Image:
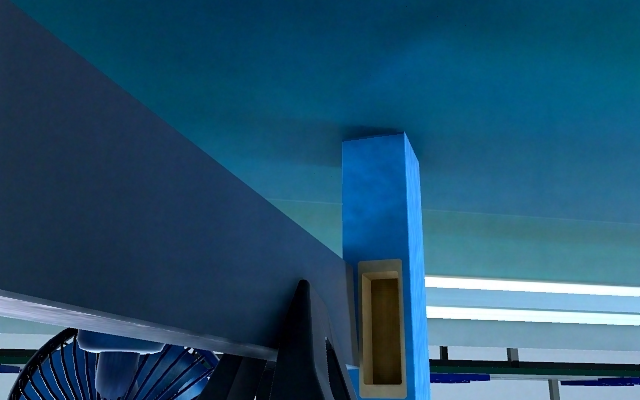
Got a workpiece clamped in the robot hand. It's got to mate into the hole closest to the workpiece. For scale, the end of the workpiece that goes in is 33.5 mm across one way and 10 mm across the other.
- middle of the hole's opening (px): (381,326)
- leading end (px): (342,317)
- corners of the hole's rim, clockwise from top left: (361,272), (397,270), (402,384), (363,384)
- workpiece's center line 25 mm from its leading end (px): (316,305)
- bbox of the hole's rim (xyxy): [361, 270, 402, 384]
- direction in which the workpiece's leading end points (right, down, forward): [0.33, 0.32, 0.89]
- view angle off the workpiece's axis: 19°
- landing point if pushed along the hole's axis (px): (343,317)

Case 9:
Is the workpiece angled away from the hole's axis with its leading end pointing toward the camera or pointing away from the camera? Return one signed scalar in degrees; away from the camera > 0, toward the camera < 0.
-1

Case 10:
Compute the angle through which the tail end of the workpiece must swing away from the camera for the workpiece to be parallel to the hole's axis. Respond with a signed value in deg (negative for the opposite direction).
-1

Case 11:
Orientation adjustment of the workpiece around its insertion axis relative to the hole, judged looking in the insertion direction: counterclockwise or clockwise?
clockwise

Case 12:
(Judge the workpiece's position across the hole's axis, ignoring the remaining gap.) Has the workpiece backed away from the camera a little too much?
Yes

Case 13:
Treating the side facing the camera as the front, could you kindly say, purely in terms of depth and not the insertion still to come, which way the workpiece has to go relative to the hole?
Toward the front

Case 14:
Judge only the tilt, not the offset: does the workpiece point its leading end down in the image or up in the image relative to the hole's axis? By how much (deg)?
1° down
